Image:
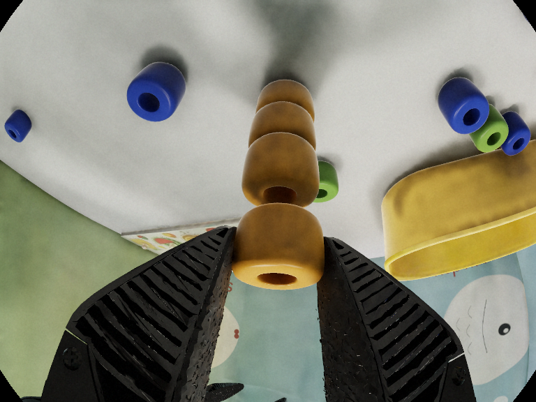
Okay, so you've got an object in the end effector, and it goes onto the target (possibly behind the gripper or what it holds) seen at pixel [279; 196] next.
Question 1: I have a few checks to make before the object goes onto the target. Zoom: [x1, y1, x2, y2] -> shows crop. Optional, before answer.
[190, 150, 360, 320]
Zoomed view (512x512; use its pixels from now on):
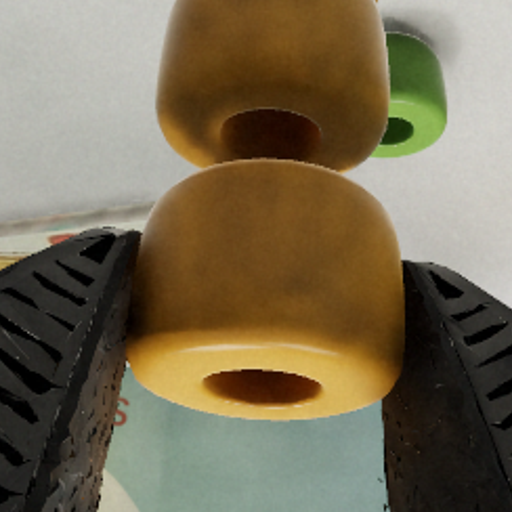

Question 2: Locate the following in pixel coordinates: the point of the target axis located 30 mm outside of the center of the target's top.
(254, 403)

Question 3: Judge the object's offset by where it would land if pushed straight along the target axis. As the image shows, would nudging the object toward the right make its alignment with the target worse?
Yes

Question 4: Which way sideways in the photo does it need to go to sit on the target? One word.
left

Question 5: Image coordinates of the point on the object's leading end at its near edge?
(276, 150)

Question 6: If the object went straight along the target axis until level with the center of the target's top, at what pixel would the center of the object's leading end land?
(275, 149)

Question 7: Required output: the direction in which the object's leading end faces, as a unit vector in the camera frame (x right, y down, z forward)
[0.08, -0.79, 0.61]

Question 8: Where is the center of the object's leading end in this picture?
(271, 224)

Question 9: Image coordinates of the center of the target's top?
(270, 139)

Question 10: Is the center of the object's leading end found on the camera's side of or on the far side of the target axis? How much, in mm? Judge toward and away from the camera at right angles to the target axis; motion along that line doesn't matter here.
2.2 mm to the far side

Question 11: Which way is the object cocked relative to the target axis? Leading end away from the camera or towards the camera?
Away

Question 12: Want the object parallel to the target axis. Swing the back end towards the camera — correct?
No

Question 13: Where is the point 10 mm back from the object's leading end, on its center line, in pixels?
(267, 306)

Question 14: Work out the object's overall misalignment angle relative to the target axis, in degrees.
8
